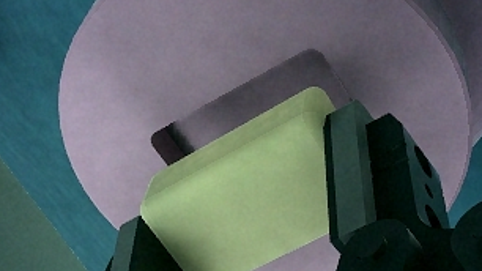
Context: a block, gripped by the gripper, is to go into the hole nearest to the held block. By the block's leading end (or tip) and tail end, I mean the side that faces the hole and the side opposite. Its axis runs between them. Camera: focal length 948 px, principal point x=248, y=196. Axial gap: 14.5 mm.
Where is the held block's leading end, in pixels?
x=262, y=173
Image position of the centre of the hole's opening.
x=260, y=140
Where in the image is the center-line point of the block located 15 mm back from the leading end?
x=253, y=212
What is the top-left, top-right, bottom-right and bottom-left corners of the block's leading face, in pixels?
x=147, y=175, x=318, y=79, x=381, y=171, x=212, y=255
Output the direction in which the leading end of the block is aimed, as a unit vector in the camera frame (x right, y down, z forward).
[0.12, -0.53, 0.84]
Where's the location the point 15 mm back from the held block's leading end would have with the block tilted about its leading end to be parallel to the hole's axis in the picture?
x=252, y=217
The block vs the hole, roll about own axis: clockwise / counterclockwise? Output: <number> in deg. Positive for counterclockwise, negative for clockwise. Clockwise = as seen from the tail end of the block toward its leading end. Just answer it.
0
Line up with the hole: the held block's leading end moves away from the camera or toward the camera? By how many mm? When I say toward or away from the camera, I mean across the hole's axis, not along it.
Away, 1.8 mm
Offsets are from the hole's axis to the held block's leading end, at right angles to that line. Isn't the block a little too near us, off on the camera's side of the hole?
Yes
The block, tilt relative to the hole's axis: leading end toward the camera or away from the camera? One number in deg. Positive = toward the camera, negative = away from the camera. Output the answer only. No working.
-4
